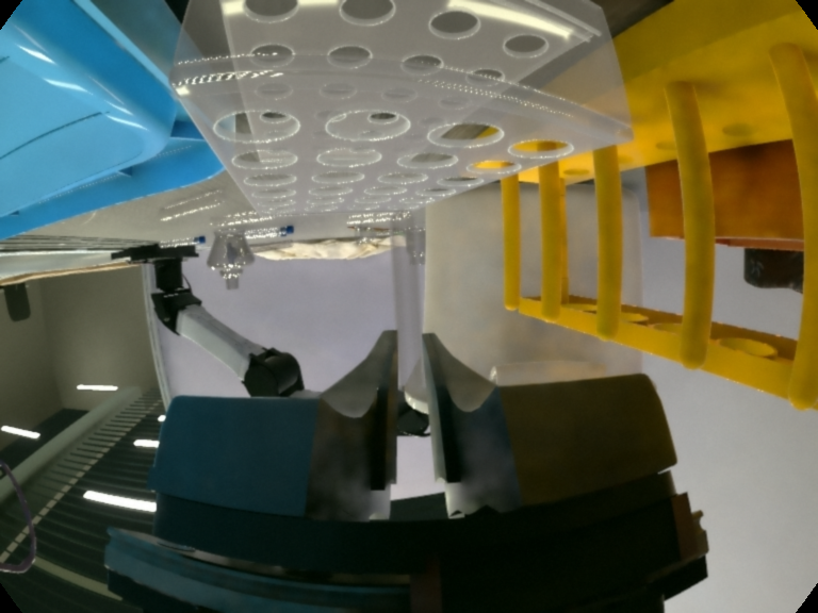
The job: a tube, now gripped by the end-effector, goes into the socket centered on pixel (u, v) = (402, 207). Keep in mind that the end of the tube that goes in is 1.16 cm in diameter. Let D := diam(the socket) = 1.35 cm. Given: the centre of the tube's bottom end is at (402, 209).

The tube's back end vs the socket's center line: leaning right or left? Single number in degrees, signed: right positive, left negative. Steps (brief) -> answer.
Leading end at (402, 209)
50 mm back along its center line: (408, 324)
If it were straight, that would be at (406, 323)
The difference has a component of 1.6 px right
At about 2.29 px/mm, that's 1.6 / 2.29 = 0.7 mm
Its back end leans asin(0.7 / 50) = 1° that way, so its leading end points left
Answer: +1

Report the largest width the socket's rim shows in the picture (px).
30 px

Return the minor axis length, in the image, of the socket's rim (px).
4 px

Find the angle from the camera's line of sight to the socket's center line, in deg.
82 deg

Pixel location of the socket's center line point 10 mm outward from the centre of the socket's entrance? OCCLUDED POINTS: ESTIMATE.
(403, 228)

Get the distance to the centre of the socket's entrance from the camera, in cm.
15.9 cm

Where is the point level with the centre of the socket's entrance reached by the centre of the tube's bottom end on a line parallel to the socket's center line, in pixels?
(401, 204)
